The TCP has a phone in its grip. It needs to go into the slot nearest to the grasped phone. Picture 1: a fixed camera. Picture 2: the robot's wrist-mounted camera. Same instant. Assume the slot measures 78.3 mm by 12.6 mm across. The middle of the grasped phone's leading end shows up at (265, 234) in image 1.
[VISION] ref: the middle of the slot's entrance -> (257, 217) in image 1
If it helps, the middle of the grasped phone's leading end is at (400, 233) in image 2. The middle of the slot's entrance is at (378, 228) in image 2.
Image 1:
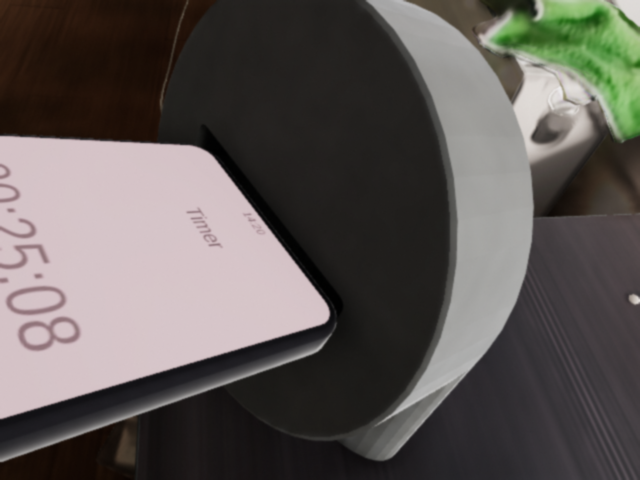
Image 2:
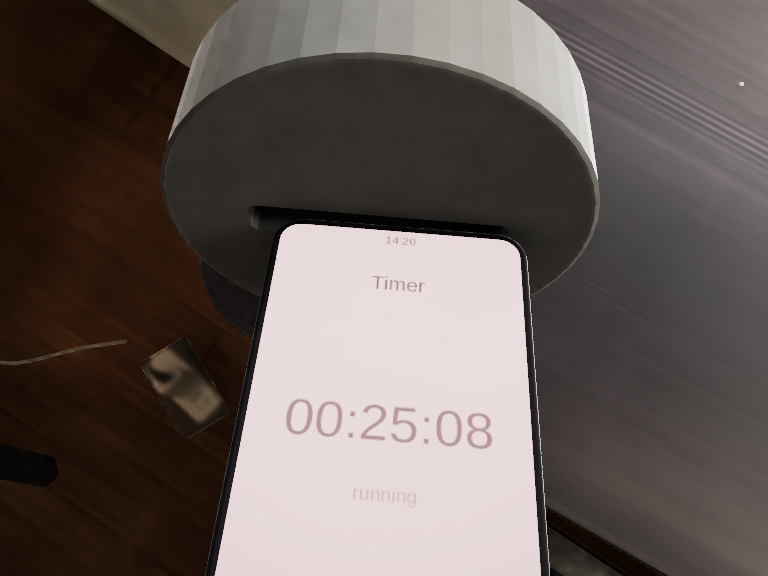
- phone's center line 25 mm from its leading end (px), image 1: (186, 242)
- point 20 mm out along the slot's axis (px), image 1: (195, 225)
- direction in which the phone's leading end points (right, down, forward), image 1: [0.70, -0.09, 0.71]
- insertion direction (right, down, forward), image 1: [0.72, -0.13, 0.68]
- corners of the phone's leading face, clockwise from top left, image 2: (289, 215), (513, 233), (507, 251), (291, 234)
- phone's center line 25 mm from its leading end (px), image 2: (396, 303)
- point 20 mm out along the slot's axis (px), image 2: (373, 284)
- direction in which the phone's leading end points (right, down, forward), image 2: [0.06, -0.83, 0.55]
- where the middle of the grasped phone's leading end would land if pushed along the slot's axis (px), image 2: (400, 230)
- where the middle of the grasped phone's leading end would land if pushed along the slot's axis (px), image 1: (269, 233)
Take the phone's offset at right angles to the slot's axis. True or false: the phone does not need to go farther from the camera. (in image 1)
False
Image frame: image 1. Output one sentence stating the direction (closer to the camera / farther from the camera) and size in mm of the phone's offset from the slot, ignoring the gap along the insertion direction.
The phone is 4.7 mm closer to the camera.
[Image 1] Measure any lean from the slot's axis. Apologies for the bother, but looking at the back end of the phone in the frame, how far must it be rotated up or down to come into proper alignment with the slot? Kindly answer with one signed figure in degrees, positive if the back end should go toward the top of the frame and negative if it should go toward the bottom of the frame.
-2°
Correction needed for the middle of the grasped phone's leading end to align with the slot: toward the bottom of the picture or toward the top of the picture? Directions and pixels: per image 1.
up
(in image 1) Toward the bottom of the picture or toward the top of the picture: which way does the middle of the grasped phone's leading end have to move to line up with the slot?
up
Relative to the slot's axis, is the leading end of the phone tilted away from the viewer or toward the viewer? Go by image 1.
away
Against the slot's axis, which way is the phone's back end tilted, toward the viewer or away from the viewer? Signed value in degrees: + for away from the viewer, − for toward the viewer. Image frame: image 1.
-2
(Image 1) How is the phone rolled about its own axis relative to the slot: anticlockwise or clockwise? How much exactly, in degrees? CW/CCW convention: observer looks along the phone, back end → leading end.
1° anticlockwise
